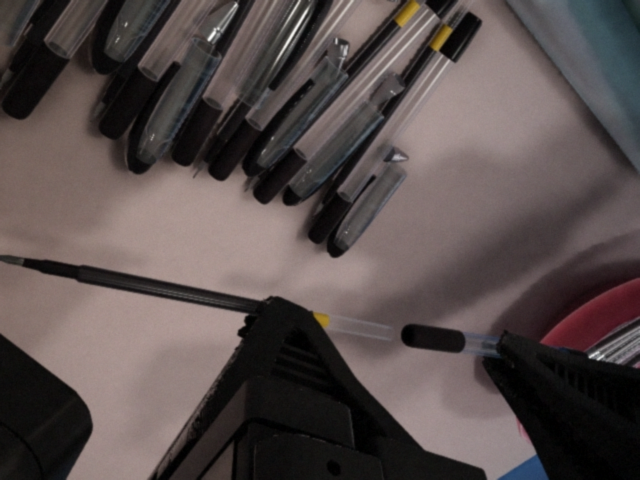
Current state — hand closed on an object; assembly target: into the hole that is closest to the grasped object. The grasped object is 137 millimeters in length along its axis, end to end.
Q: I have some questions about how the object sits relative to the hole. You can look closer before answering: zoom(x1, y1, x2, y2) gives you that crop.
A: zoom(310, 270, 450, 410)
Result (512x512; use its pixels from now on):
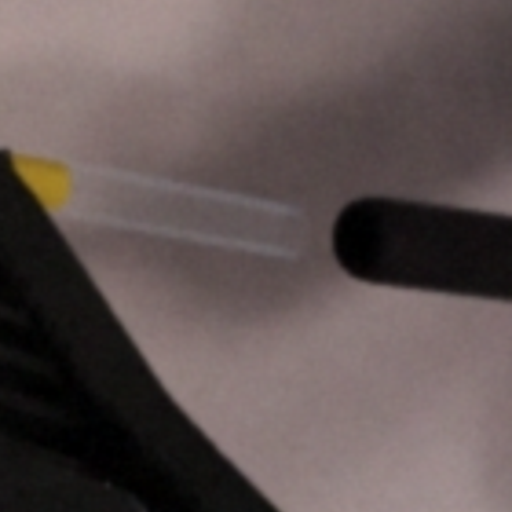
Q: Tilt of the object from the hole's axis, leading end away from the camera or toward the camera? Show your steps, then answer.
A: Leading end at (293, 232)
30 mm back along its center line: (64, 188)
If it were straight, that would be at (54, 192)
The difference has a component of 8.7 px toward the camera
At about 5.53 px/mm, that's 8.7 / 5.53 = 1.6 mm
Its tail end leans asin(1.6 / 30) = 3° that way, so its leading end points away from the camera
Final answer: away
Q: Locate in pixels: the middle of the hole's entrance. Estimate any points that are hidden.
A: (358, 237)
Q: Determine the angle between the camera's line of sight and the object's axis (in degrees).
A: 48°
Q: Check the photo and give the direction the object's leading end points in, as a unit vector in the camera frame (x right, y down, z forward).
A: [0.81, 0.24, 0.54]
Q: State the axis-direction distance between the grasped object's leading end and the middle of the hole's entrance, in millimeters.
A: 8.7 mm
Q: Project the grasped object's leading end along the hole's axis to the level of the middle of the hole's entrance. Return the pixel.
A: (355, 243)
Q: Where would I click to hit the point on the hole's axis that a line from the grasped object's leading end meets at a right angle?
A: (295, 226)
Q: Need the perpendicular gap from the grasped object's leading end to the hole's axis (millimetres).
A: 0.8 mm
